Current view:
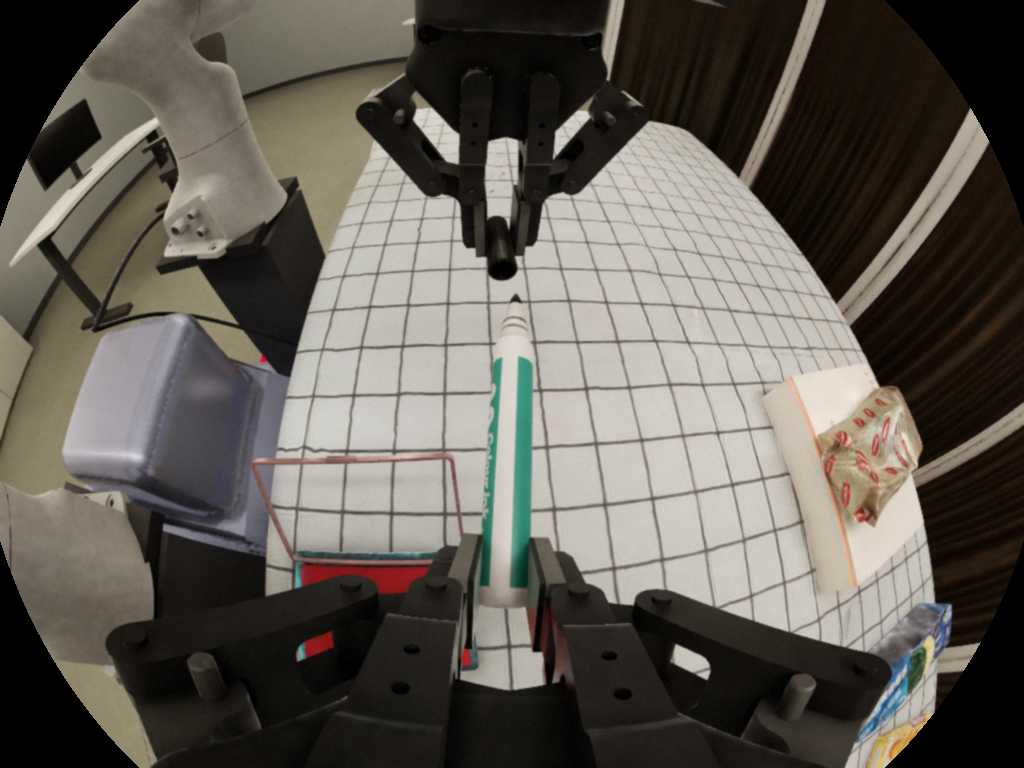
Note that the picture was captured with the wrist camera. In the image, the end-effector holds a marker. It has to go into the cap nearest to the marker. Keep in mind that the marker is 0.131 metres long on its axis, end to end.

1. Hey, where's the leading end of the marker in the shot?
(516, 294)

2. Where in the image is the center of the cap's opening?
(502, 270)

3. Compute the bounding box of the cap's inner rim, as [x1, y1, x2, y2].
[490, 261, 514, 279]

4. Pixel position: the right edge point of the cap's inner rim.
(514, 268)

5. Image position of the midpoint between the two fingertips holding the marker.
(504, 570)

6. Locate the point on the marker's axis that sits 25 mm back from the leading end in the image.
(514, 336)

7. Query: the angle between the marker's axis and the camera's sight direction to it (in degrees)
45.4

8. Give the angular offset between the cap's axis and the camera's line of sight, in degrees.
42.3

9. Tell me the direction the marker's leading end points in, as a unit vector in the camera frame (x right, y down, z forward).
[0.04, -0.86, 0.51]

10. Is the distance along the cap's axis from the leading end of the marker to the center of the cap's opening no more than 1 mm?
No

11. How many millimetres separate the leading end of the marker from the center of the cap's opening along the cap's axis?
25.9 mm

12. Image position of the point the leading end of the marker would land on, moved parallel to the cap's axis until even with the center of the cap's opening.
(510, 259)

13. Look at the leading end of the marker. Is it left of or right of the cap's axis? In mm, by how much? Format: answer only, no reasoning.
4.7 mm right

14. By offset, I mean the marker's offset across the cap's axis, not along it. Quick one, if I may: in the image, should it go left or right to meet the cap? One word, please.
left

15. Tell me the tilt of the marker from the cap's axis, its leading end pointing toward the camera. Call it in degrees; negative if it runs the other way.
-1.4

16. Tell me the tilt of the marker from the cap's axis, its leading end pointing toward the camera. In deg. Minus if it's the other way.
-1.4

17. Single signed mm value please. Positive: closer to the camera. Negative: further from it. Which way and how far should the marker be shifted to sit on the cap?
-7.2

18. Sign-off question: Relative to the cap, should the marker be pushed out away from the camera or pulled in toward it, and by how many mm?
Out away from the camera, 7.2 mm

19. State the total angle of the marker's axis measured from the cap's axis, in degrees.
8.5
